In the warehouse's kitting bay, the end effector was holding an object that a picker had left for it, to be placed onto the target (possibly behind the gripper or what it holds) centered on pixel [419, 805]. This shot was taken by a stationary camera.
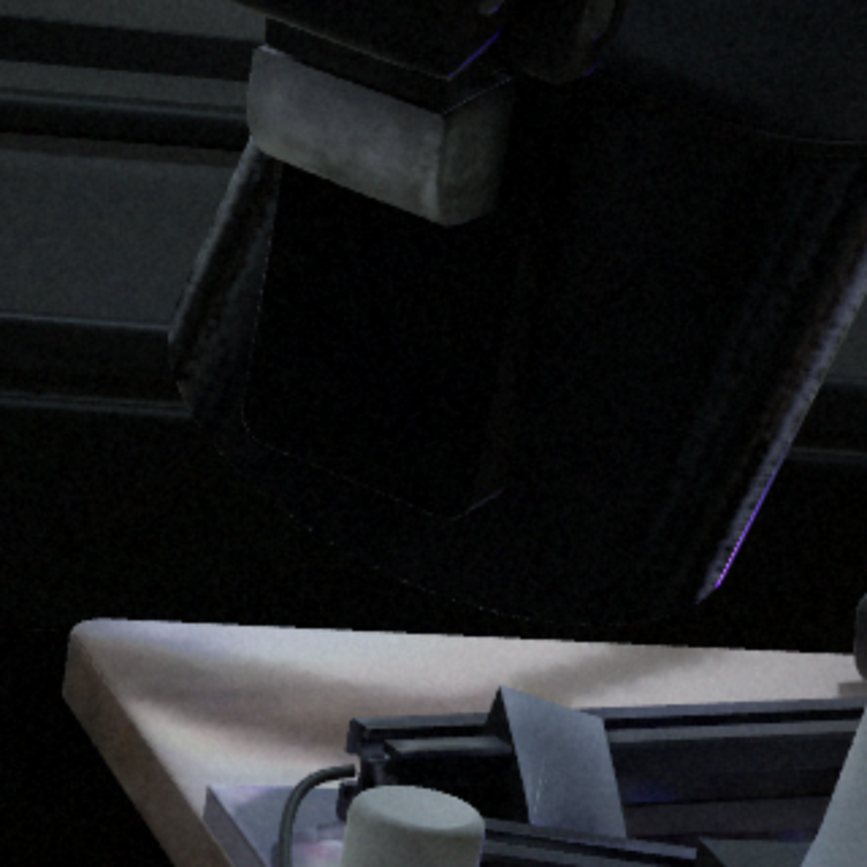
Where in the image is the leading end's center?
(454, 432)
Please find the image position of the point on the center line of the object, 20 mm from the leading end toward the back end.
(544, 242)
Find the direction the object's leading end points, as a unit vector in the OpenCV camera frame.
[-0.36, 0.77, 0.53]
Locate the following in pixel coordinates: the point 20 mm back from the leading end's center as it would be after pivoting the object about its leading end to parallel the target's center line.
(492, 205)
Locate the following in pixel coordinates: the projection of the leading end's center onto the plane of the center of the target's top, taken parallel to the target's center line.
(393, 796)
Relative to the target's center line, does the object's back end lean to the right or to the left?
right
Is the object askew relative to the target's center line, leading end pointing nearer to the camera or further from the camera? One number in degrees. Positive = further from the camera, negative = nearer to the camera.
15
